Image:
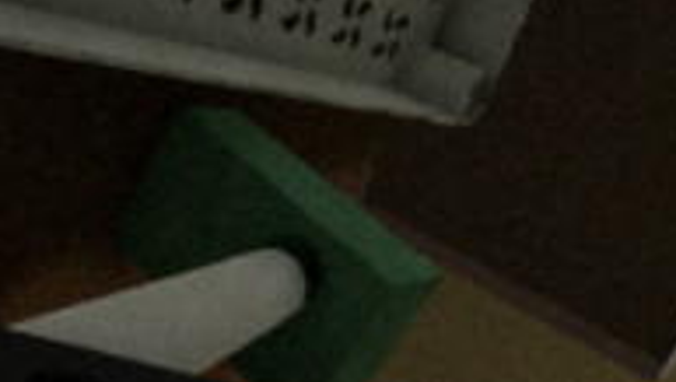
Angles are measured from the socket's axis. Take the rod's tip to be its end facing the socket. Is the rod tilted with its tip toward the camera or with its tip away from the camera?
It's tilted 17° with its tip away from the camera.

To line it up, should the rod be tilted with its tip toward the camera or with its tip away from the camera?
Tilt it 17° with its tip toward the camera.

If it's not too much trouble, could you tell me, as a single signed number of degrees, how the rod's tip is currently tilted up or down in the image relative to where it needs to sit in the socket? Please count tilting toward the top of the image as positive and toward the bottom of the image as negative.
+4°

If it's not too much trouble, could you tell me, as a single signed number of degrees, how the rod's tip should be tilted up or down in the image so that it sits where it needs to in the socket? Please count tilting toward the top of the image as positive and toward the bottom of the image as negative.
-4°

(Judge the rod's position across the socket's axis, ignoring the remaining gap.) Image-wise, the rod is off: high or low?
Low

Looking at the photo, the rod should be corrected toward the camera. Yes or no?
Yes

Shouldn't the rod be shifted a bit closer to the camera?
Yes
